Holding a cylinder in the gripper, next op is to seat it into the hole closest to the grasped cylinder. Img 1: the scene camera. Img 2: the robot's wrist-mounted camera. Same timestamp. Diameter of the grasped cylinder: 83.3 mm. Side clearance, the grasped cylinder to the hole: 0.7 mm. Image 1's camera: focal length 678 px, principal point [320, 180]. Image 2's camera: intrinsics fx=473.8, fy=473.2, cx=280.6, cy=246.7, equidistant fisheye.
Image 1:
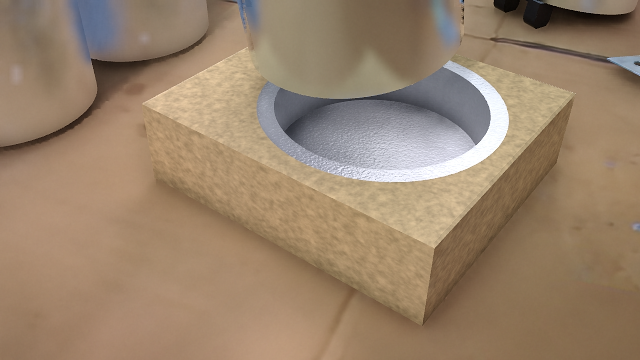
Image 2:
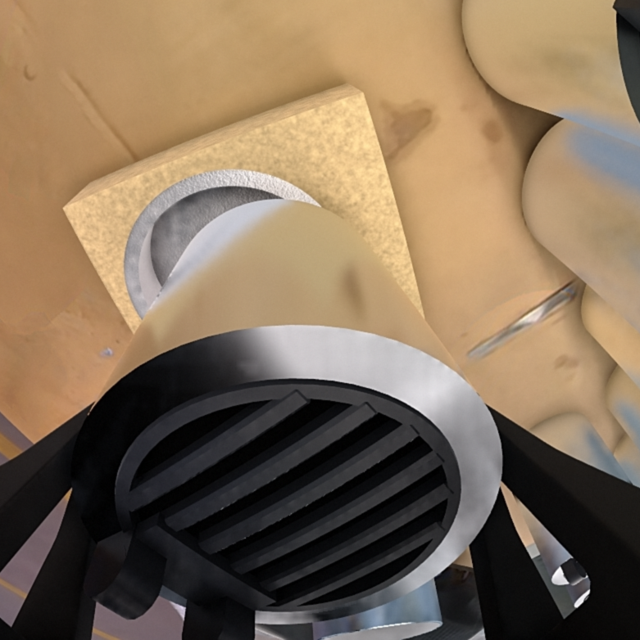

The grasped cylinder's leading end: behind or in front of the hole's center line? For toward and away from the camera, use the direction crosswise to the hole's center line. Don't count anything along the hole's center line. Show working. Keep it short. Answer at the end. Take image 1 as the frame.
Image 1: leading end at [354, 34], hole at [381, 104]
Image 2: leading end at [278, 305], hole at [234, 280]
Let g be the gap along the axis, d the offset away from image 1's camera, and s the offset to the right in image 1
s ≈ -12.1 mm
In image 1 it looks 26.5 mm out along the axis: 0.85 g + 0.52 d + 0.01 s = 26.5
In image 2 it looks 17.9 mm across the axis (right is positive): 0.87 d - 0.49 s = 17.9
Solving: g = 22.9 mm, d = 13.8 mm
Answer: Behind
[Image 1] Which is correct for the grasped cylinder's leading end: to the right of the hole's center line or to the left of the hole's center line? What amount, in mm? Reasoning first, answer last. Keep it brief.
Leading end at [354, 34], hole at [381, 104]
Gap along the axis ≈ 22.9 mm
Pushed straight in, it lands at [352, 85]
Its miss has a component of 30.1 px to the left
Scale that way ≈ 2.49 px/mm
Offset = 30.1 / 2.49 = 12.1 mm
Answer: Left, 12.1 mm
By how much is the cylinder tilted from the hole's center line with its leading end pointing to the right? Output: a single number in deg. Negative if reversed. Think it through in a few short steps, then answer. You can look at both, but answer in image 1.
Leading end at [354, 34]
10 mm back along its center line: [352, 11]
If it were straight, that would be at [355, 10]
The difference has a component of 3.4 px to the left
At about 2.63 px/mm, that's 3.4 / 2.63 = 1.3 mm
Its rear end leans asin(1.3 / 10) = 7° that way, so its leading end points to the right
Answer: +7
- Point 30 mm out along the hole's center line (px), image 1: [386, 34]
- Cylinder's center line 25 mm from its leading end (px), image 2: [279, 333]
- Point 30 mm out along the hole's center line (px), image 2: [230, 318]
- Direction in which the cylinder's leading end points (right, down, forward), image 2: [-0.02, -0.27, 0.96]
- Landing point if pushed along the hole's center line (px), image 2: [277, 277]
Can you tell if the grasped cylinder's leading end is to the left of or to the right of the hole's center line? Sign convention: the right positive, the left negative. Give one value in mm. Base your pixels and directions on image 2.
+18.2
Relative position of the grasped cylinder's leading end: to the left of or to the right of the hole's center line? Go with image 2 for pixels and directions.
Right
